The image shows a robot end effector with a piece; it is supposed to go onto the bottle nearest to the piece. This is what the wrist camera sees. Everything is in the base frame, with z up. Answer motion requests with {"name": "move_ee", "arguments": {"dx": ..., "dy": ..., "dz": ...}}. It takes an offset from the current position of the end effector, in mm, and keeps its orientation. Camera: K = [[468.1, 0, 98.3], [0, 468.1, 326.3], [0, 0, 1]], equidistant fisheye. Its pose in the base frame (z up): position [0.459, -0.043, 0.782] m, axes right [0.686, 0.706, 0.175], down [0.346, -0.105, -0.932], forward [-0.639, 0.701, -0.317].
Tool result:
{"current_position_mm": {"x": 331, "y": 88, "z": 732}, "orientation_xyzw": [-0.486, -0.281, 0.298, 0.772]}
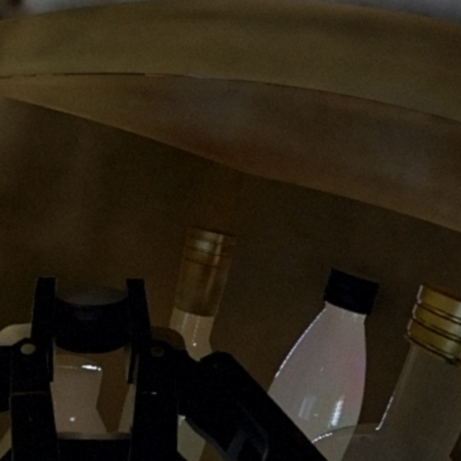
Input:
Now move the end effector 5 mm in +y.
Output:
{"name": "move_ee", "arguments": {"dx": 0, "dy": 5, "dz": 0}}
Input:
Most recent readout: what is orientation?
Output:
[-0.486, -0.281, 0.298, 0.772]
